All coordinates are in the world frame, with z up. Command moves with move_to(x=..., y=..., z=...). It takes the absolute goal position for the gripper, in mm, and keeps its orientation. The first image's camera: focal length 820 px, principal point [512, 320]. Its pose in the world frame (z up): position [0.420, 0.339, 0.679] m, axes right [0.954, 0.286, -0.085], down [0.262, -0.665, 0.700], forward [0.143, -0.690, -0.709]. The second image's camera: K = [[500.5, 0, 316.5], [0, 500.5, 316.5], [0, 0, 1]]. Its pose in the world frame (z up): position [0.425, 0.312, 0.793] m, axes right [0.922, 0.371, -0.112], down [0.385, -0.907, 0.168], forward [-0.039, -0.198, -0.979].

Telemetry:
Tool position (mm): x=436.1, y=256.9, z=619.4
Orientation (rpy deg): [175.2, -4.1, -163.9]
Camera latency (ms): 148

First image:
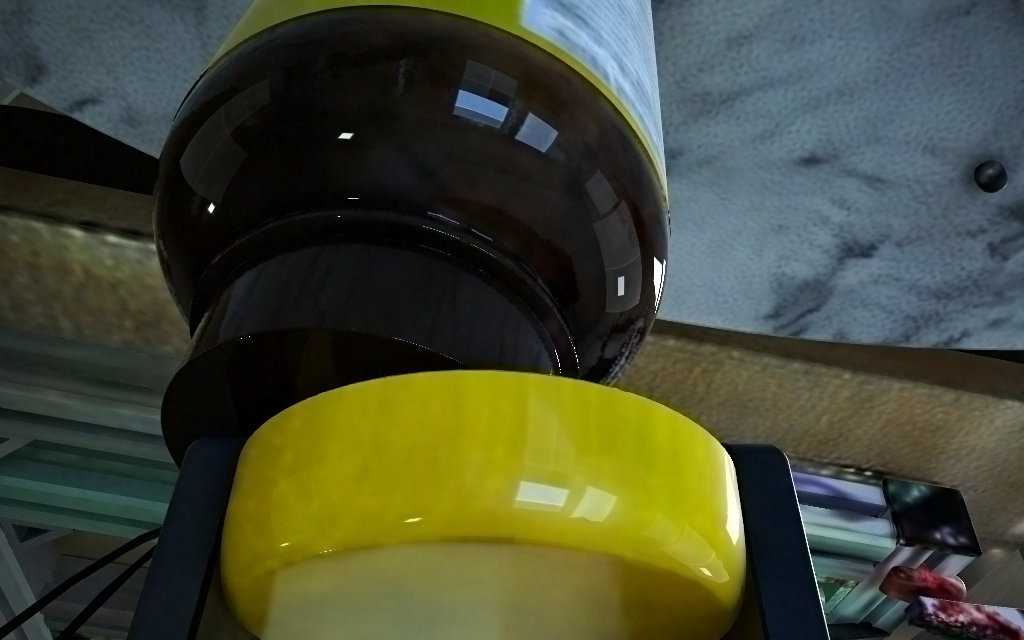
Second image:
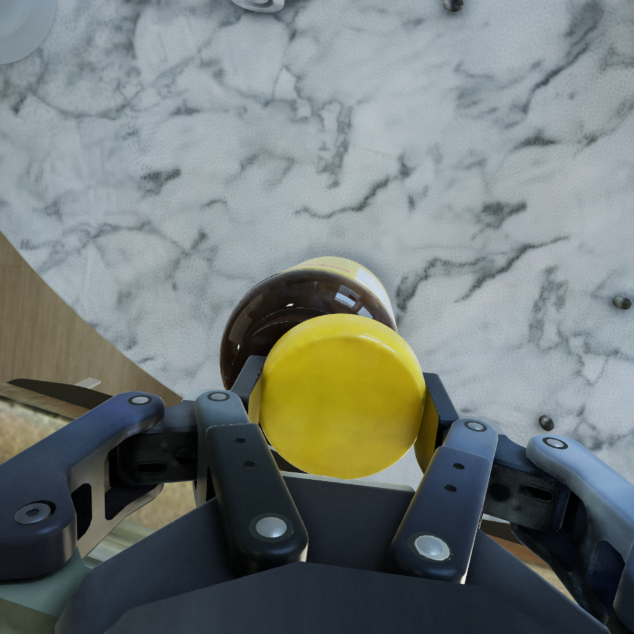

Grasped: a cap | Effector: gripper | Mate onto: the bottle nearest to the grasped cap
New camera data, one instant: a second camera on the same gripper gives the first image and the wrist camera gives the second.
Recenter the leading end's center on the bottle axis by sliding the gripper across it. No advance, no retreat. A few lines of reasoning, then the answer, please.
Now at x=436.1, y=256.9, z=619.4
Move by x=-15.2, y=-7.8, z=0.0
x: 436.1 - 15.2 = 420.9
y: 256.9 - 7.8 = 249.1
z: 619.4 + 0.0 = 619.4
Final answer: move_to(x=420.9, y=249.1, z=619.4)
